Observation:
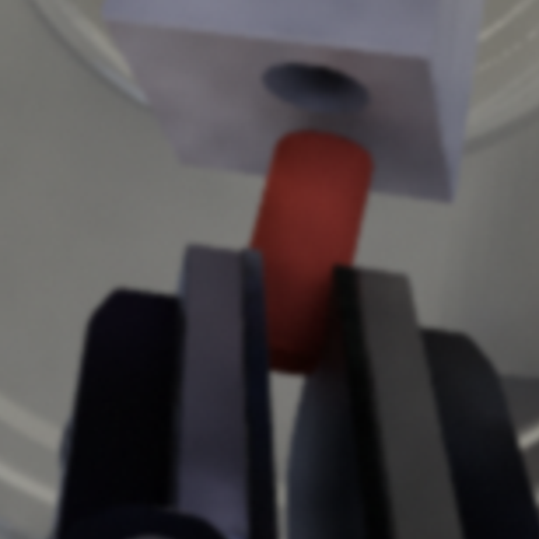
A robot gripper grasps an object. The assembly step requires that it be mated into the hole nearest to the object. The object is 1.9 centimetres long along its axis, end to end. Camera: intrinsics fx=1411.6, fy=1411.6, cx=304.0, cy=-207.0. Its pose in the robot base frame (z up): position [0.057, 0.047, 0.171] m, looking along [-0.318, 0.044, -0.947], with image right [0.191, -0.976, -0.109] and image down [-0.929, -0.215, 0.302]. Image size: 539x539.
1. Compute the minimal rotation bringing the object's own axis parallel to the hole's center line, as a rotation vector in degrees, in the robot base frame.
[0, 0, 0]
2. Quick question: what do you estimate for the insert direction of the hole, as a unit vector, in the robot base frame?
[0.59, 0.00, -0.81]
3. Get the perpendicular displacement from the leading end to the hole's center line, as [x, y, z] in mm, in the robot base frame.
[5.6, 2.1, 4.1]
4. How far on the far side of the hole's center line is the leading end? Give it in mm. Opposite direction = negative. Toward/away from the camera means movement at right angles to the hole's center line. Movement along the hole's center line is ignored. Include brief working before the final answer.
Leading end at [325, 148], hole at [316, 89]
Gap along the axis ≈ 2.5 mm
Pushed straight in, it lands at [331, 123]
Its miss has a component of 30.3 px farther from the camera
Scale that way ≈ 4.34 px/mm
Offset = 30.3 / 4.34 = 7.0 mm
Final answer: 7.0
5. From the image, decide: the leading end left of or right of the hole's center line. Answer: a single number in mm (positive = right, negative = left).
2.0
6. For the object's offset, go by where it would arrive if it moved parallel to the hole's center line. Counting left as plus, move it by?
2.0 mm
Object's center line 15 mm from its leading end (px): [292, 310]
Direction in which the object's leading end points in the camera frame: [0.21, -0.80, 0.57]
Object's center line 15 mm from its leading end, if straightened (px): [292, 310]
